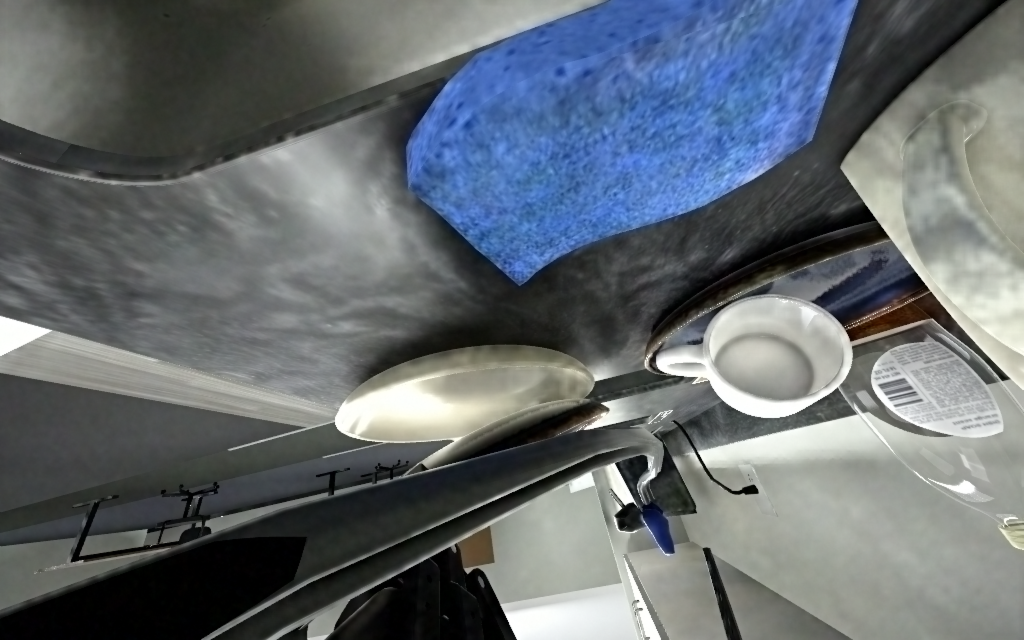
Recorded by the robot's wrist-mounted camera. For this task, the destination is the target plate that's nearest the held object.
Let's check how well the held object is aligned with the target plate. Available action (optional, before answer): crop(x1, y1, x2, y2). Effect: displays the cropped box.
crop(210, 120, 730, 640)
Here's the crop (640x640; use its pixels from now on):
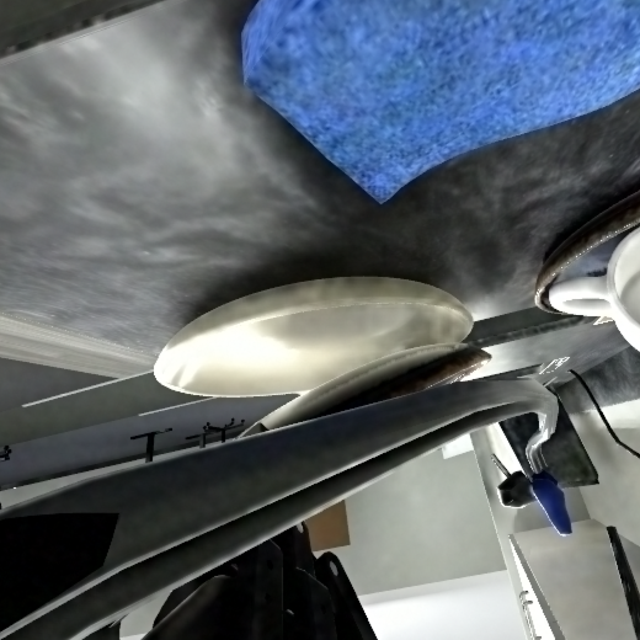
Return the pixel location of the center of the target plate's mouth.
(325, 361)
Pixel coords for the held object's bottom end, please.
(333, 402)
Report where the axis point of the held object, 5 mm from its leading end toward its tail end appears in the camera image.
(335, 409)
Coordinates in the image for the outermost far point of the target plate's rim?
(329, 387)
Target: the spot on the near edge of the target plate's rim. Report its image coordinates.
(319, 309)
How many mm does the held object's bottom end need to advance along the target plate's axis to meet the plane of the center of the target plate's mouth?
30.2 mm
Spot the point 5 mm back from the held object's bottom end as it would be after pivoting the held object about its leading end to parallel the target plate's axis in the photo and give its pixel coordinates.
(334, 410)
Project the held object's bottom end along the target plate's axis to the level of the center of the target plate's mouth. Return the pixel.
(327, 360)
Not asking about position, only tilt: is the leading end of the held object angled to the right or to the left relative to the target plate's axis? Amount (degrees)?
16° left
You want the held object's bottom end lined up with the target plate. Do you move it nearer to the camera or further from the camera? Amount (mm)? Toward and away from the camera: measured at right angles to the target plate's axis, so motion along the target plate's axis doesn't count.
Can't tell exactly from this view: somewhere between 6.0 mm nearer and 10.0 mm further. I'd look again from closer, or from another side.
